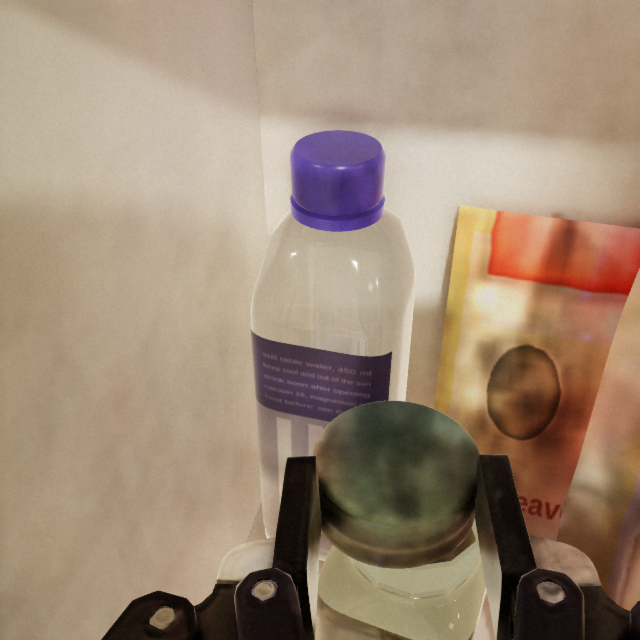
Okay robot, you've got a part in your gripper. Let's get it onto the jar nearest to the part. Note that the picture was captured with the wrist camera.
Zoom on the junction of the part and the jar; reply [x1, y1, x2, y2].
[190, 250, 580, 640]
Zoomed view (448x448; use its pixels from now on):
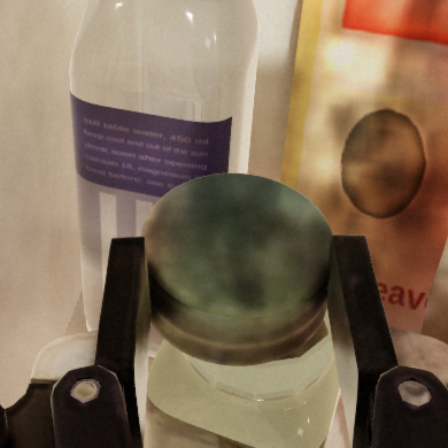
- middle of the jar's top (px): x=259, y=296
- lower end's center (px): x=233, y=284
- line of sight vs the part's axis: 41 degrees
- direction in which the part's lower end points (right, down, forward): [0.02, 0.82, 0.57]
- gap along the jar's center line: 6.5 mm
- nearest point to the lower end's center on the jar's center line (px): x=261, y=279
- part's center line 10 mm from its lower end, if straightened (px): x=235, y=255
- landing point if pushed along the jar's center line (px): x=231, y=301

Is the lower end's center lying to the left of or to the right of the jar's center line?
left

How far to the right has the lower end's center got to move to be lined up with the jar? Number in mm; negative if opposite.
6.4

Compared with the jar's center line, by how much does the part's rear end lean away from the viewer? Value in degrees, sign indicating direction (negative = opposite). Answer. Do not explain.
1

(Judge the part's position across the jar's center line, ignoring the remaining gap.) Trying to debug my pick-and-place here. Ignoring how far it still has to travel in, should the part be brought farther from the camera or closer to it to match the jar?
Farther

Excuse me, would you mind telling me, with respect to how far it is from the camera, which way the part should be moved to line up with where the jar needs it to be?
Farther from the camera
